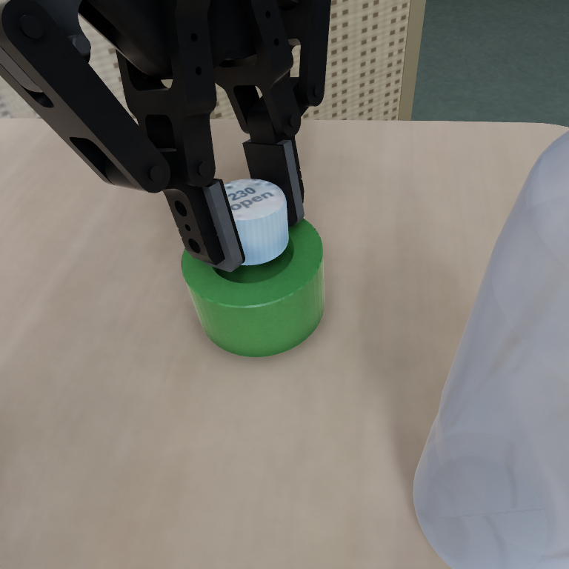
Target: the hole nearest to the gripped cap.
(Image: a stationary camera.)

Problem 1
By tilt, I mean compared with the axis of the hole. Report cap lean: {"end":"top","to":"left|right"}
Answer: {"end":"top","to":"right"}
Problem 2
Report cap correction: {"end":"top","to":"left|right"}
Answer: {"end":"top","to":"left"}
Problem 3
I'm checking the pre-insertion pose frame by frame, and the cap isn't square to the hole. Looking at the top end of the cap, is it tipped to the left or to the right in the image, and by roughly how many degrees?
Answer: To the right, about 5°
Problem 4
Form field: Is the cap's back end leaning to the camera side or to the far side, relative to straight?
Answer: The back end leans 5° to the far side.
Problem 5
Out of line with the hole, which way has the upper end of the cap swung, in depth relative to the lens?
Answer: Away from the lens
